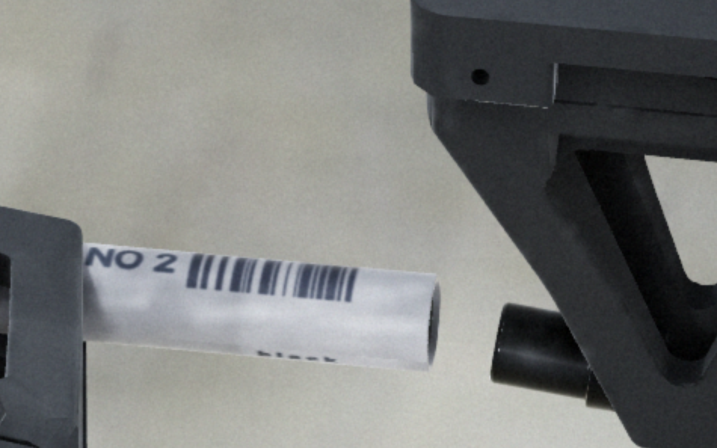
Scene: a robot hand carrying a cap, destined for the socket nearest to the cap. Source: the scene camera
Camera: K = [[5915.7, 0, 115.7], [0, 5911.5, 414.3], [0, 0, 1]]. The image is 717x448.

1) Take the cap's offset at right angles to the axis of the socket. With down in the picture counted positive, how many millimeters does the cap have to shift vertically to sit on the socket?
-2 mm
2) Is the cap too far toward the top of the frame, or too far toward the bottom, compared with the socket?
Too far toward the bottom
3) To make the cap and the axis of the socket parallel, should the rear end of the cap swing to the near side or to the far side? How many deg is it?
near side, 4 degrees
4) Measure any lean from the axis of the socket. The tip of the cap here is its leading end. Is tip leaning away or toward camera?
toward
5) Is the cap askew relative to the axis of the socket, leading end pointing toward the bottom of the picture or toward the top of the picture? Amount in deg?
up, 5 degrees
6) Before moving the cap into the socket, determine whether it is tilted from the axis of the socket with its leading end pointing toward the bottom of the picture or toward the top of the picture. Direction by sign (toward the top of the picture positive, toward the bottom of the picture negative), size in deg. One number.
5
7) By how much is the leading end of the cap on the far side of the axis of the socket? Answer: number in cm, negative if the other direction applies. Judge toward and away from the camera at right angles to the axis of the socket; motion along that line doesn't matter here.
0.4
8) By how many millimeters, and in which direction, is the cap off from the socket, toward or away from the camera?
4 mm away from the camera
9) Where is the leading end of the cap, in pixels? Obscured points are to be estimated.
[496, 341]
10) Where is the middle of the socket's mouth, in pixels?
[434, 323]
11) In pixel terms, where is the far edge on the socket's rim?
[438, 323]
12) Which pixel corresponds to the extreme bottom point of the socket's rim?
[430, 366]
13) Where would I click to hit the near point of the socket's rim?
[429, 323]
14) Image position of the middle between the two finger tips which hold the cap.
[690, 416]
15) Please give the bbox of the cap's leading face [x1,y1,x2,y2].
[488, 301, 504, 382]
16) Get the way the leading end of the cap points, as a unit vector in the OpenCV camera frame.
[-0.98, -0.18, 0.09]
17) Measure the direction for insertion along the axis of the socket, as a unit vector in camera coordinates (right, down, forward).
[-0.98, -0.09, 0.17]
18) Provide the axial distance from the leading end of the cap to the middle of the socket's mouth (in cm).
0.9 cm
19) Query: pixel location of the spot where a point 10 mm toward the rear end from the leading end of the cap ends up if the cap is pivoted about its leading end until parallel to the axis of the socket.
[566, 348]
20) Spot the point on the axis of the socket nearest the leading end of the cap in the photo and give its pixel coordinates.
[495, 329]
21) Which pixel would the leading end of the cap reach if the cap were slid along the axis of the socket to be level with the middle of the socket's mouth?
[435, 336]
